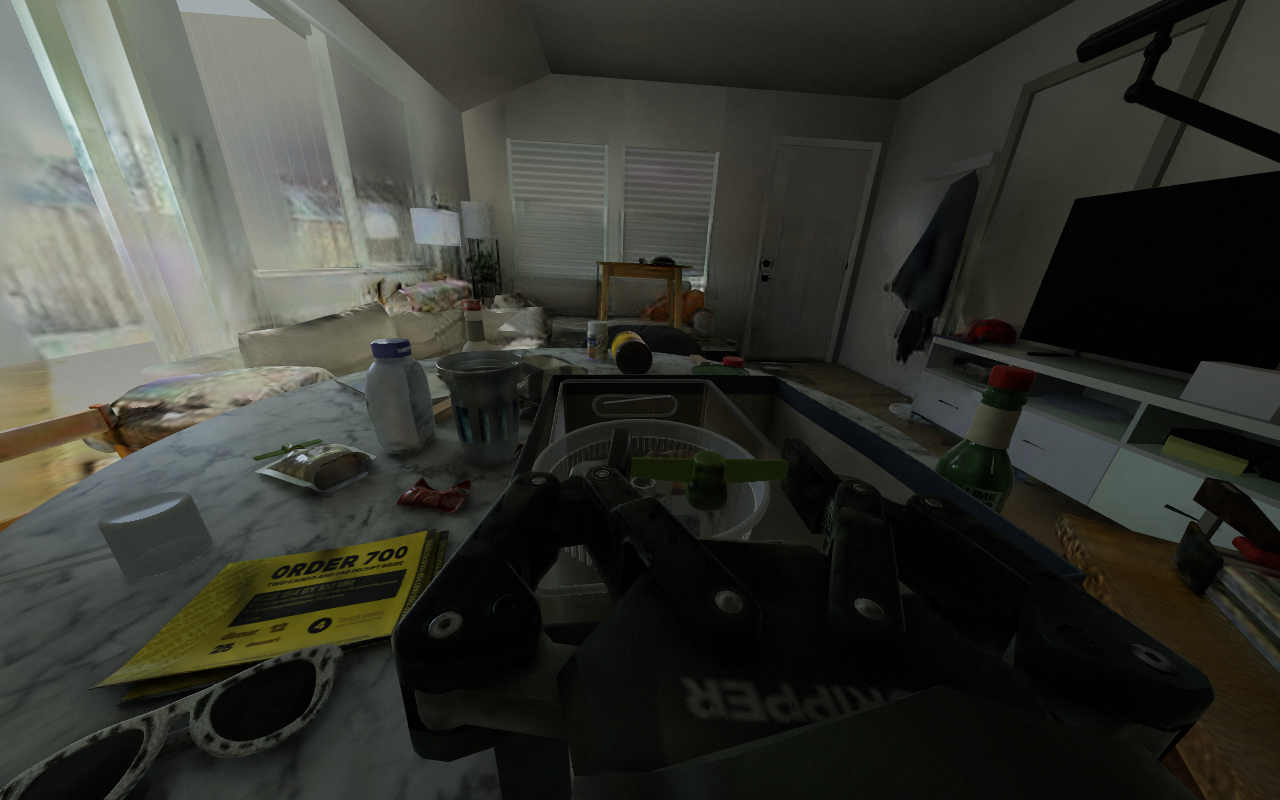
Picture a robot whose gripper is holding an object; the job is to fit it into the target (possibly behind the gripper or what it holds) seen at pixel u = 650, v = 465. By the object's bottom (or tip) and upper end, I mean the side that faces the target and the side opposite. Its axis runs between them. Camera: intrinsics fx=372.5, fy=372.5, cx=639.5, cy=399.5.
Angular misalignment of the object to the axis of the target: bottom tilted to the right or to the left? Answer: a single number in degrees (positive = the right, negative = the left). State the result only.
1
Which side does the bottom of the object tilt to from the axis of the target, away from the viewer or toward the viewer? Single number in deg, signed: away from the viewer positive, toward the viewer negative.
1
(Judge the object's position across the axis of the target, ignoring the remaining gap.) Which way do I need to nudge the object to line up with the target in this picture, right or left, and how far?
Left, 27 mm
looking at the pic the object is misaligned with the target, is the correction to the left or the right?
to the left
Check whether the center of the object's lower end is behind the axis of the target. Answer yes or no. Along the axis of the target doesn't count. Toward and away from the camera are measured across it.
no
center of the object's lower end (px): (705, 501)
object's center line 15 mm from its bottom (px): (708, 471)
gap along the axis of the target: 0.000 m
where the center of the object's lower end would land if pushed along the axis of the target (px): (705, 501)
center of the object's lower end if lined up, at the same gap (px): (650, 464)
